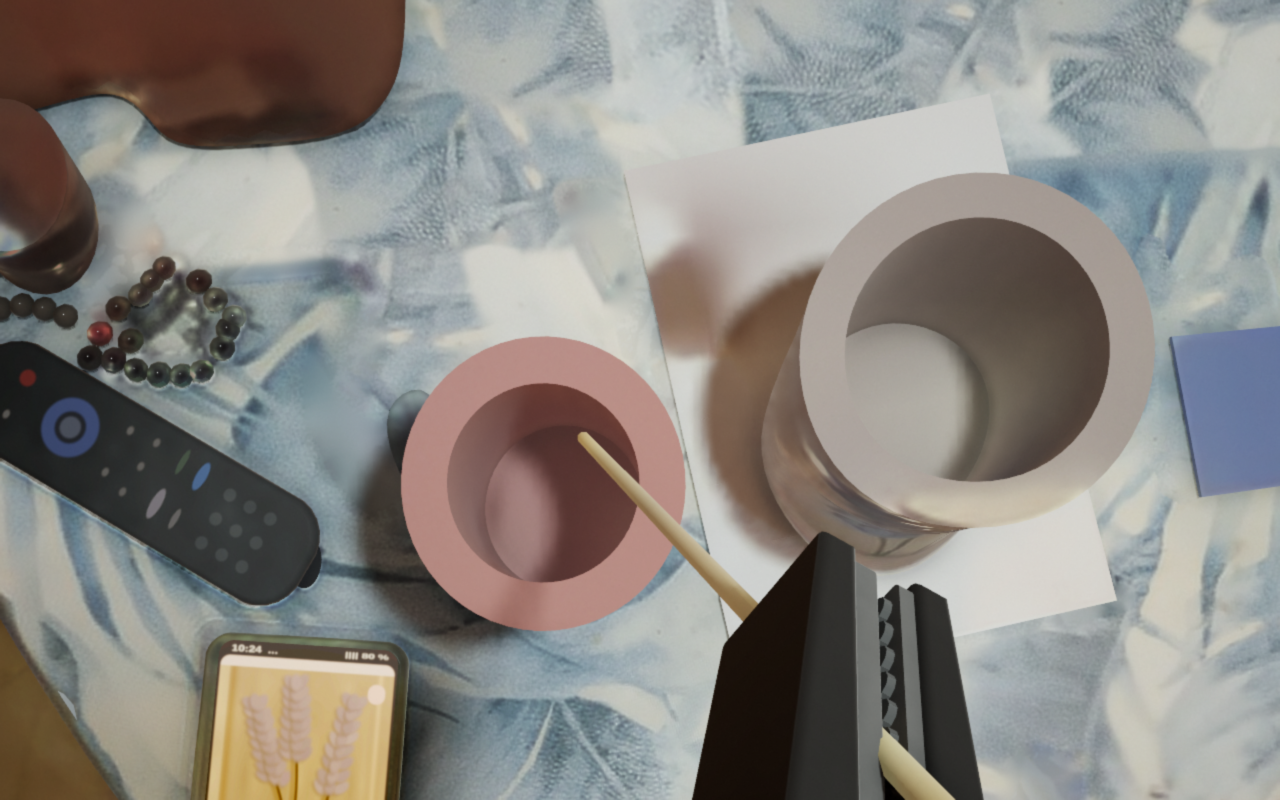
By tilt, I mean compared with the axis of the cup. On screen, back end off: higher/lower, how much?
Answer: Lower, 11°

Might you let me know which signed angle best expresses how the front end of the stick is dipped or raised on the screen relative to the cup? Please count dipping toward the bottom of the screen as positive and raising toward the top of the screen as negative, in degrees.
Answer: -11°

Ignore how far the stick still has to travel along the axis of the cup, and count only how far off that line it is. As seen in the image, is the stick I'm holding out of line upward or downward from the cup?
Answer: upward

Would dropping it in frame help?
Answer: Yes

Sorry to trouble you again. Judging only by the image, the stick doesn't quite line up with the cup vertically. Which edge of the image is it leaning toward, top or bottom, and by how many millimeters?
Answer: Top, 10.5 mm

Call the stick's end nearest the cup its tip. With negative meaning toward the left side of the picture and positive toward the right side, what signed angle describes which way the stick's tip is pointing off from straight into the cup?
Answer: -9°

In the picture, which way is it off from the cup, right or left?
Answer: right

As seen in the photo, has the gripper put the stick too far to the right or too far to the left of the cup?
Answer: It has put it too far to the right.
